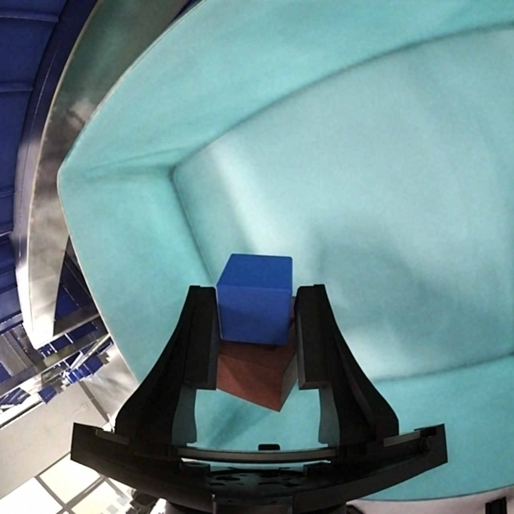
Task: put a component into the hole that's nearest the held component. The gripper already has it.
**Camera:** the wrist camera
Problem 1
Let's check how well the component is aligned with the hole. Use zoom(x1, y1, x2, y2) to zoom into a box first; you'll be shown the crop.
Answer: zoom(150, 220, 350, 420)
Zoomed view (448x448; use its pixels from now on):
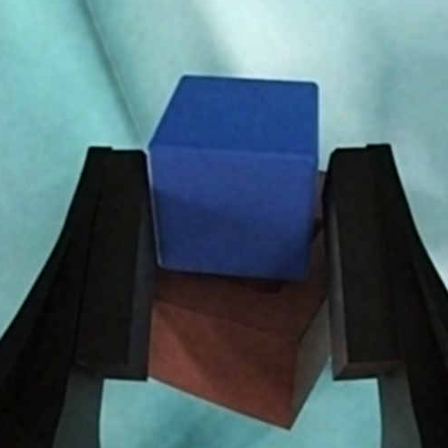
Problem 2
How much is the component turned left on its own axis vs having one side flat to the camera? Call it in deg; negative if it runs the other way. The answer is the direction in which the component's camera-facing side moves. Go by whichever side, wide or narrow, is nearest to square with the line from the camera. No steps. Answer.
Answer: 7
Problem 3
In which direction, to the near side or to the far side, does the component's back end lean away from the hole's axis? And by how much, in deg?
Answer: 8° to the near side
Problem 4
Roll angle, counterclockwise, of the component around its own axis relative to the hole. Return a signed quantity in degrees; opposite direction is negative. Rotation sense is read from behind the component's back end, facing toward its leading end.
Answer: 19
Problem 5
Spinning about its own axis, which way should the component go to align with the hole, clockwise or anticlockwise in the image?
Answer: It should go clockwise.
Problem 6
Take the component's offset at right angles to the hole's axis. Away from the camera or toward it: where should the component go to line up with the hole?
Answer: Away from it
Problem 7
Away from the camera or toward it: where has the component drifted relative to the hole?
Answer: Toward it
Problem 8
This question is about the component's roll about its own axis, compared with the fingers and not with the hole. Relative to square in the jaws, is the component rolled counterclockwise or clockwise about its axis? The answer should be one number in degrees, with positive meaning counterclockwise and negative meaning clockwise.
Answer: -6
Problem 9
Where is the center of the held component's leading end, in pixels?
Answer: (240, 229)
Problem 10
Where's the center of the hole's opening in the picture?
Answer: (239, 237)
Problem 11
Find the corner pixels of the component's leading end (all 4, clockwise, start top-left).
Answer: (186, 184), (310, 193), (307, 283), (157, 270)
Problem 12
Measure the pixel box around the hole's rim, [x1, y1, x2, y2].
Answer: [143, 192, 327, 296]
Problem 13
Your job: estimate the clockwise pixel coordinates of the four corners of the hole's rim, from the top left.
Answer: (143, 253), (212, 192), (327, 220), (276, 296)
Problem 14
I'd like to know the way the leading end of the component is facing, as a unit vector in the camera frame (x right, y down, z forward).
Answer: [0.00, 0.90, 0.44]
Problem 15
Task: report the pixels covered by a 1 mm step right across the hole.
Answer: 3.7
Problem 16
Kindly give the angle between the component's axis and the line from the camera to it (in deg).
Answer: 49
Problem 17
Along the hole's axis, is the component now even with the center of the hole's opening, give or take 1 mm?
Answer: No
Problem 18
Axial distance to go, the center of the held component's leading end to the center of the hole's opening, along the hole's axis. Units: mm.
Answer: 9 mm
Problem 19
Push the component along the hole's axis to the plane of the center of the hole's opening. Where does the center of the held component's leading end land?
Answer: (240, 260)
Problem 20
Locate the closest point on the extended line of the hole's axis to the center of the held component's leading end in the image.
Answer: (240, 208)
